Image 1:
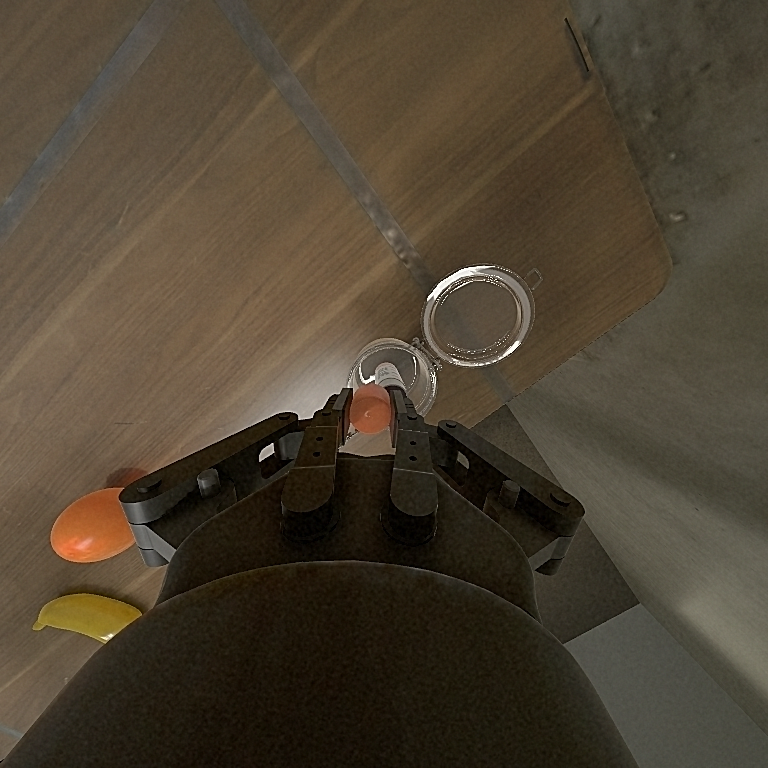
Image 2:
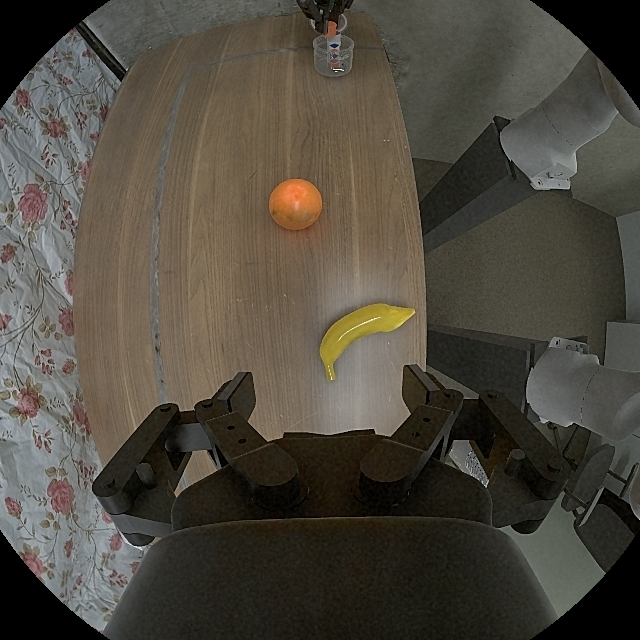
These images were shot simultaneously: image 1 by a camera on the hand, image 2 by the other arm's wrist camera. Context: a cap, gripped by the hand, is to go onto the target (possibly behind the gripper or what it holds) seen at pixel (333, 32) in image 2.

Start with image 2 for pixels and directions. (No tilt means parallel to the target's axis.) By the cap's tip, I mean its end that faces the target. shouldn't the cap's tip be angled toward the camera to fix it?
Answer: yes

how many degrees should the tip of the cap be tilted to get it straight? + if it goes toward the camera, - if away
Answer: +3°

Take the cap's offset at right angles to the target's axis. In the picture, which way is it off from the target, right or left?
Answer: left

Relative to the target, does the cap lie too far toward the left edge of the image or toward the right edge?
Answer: It lies too far toward the left edge.

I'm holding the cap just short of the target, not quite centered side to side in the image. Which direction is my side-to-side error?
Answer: Leftward.

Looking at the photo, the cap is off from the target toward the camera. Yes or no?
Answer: Yes

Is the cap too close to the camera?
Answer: Yes.

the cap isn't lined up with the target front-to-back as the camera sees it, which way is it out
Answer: forward, toward the camera
